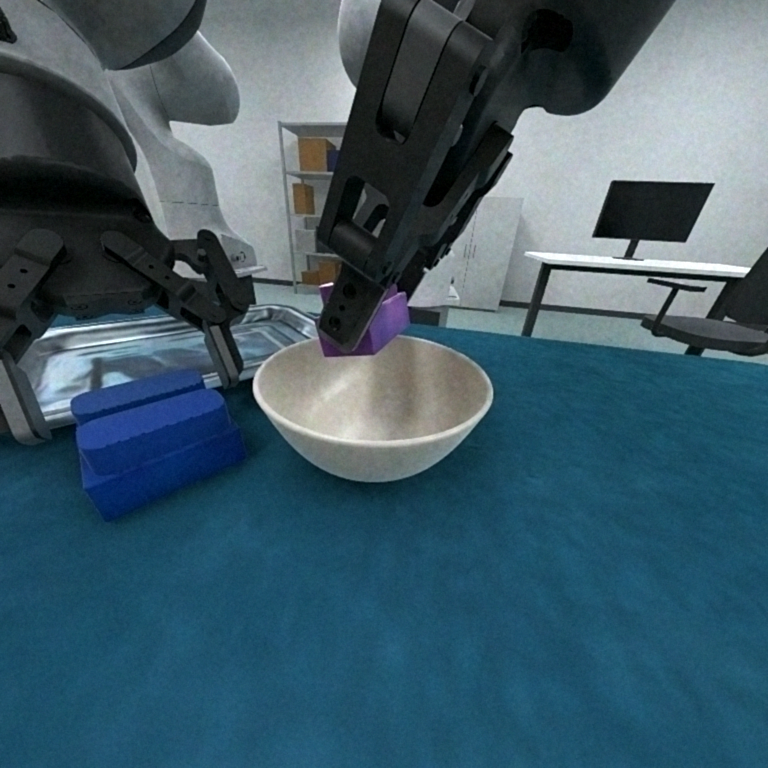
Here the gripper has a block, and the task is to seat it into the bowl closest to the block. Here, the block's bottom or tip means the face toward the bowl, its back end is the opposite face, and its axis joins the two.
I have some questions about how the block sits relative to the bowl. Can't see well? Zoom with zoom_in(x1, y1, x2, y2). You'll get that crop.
zoom_in(200, 130, 590, 520)
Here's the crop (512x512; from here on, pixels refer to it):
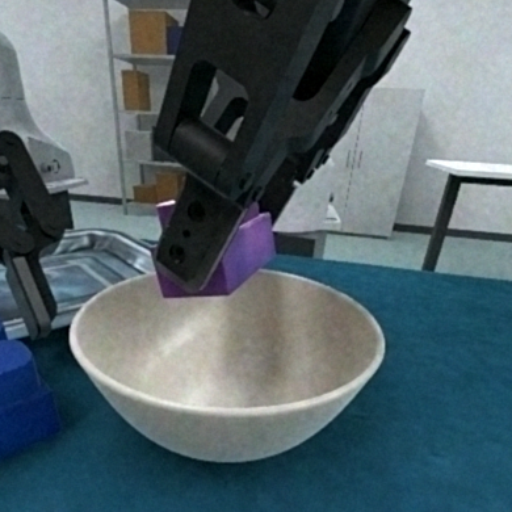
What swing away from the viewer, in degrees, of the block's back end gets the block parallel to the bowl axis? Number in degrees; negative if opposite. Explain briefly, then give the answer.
Bottom at (226, 275)
10 mm back along its center line: (221, 253)
If it were straight, that would be at (226, 254)
The difference has a component of 0.7 px away from the viewer
At about 0.66 px/mm, that's 0.7 / 0.66 = 1.1 mm
Its back end leans asin(1.1 / 10) = 6° that way, so its bottom points toward the viewer
So: -6
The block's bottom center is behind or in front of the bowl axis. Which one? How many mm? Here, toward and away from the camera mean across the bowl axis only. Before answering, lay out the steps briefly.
Bottom at (226, 275), bowl at (230, 313)
Gap along the axis ≈ 6.0 mm
Pushed straight in, it lands at (225, 287)
Its miss has a component of 26.2 px away from the viewer
Scale that way ≈ 0.92 px/mm
Offset = 26.2 / 0.92 = 28.5 mm
So: Behind, 28.5 mm
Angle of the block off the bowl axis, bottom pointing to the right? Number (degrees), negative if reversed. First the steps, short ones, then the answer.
Bottom at (226, 275)
10 mm back along its center line: (221, 253)
If it were straight, that would be at (226, 254)
The difference has a component of 4.9 px to the left
At about 2.23 px/mm, that's 4.9 / 2.23 = 2.2 mm
Its back end leans asin(2.2 / 10) = 13° that way, so its bottom points to the right
So: 13
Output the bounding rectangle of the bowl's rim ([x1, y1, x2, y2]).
[76, 267, 378, 406]
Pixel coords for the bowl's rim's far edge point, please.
(231, 267)
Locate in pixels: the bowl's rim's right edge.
(371, 319)
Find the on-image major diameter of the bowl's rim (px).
302 px
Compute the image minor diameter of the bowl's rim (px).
139 px
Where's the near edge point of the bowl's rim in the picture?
(228, 407)
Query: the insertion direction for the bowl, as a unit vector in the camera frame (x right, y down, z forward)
[-0.05, 0.88, 0.48]
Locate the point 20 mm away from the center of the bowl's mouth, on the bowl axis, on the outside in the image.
(232, 266)
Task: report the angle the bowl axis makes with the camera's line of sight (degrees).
64°
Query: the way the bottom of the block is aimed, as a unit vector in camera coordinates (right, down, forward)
[0.17, 0.91, 0.39]
